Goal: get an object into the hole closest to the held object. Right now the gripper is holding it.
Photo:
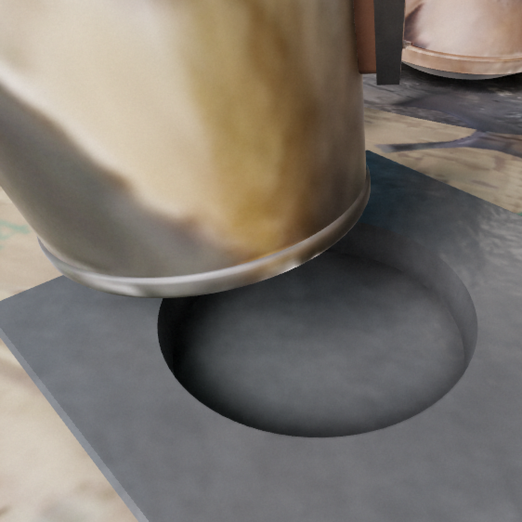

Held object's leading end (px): [217, 203]
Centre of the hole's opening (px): [322, 300]
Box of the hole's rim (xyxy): [157, 218, 477, 437]
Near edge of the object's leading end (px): [212, 300]
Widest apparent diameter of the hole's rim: 321 px
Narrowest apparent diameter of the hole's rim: 219 px
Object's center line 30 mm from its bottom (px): [161, 33]
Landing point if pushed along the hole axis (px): [230, 264]
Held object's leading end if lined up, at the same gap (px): [322, 240]
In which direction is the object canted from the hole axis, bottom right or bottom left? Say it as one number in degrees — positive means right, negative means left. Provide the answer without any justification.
+6
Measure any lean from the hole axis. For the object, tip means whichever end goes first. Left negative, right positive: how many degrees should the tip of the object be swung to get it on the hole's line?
-6°
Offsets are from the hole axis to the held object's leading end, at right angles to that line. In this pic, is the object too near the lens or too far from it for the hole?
Too far
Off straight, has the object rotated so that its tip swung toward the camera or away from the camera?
Toward the camera
